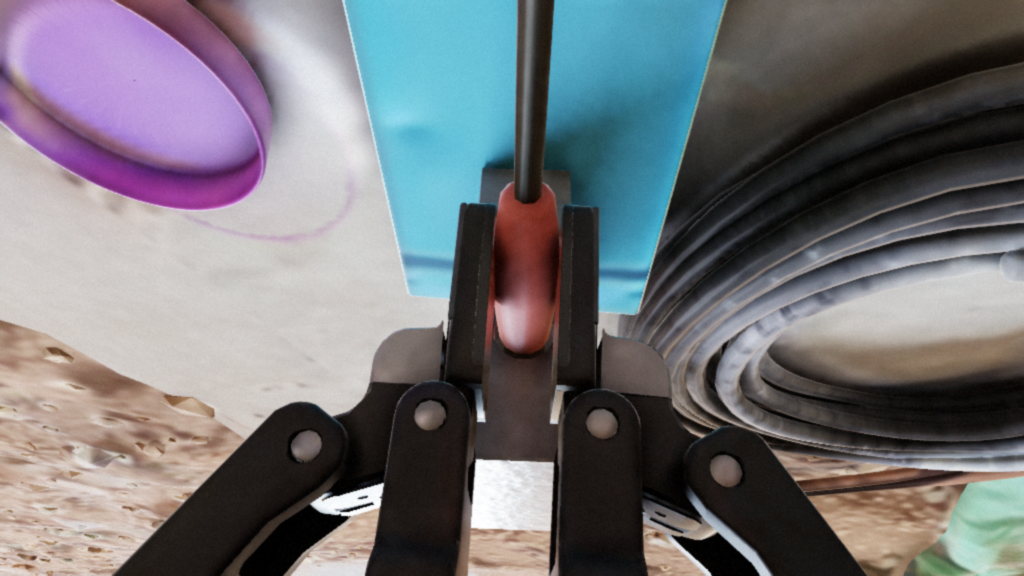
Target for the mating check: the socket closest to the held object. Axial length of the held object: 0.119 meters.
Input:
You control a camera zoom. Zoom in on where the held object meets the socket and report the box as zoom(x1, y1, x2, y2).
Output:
zoom(370, 170, 630, 430)
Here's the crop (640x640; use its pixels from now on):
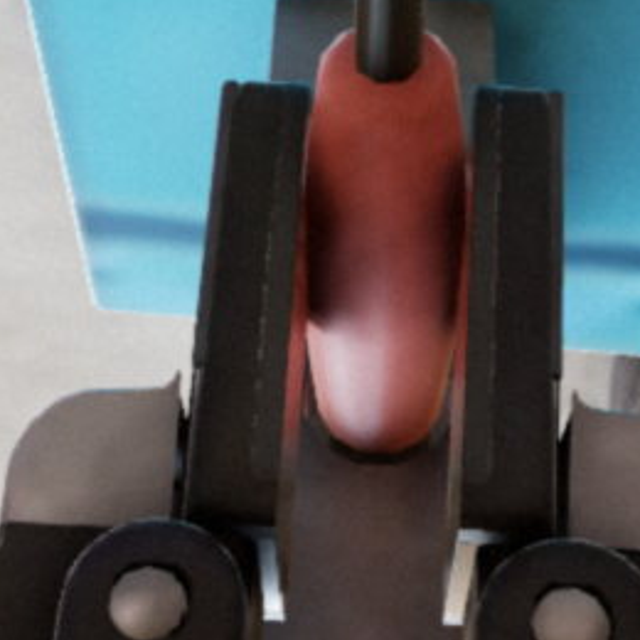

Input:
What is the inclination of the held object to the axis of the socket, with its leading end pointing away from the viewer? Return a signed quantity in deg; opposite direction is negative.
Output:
-0.1

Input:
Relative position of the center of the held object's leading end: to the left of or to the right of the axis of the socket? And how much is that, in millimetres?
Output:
0.0 mm

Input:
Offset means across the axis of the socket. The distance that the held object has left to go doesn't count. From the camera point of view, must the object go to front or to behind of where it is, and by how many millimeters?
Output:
To behind, 2.4 mm

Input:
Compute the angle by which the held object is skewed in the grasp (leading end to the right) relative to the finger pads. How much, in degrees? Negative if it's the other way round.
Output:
+0.6

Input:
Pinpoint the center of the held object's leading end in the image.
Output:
(378, 409)

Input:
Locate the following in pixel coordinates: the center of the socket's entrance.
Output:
(379, 397)

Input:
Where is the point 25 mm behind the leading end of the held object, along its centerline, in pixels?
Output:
(384, 262)

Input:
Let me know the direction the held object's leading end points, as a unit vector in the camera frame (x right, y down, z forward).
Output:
[0.00, 0.56, 0.83]

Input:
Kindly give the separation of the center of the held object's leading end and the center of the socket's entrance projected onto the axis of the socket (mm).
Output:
2.0

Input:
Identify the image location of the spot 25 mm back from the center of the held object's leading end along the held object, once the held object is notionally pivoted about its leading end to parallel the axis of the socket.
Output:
(382, 263)

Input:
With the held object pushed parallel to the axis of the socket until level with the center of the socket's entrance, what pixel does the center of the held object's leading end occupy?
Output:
(378, 419)
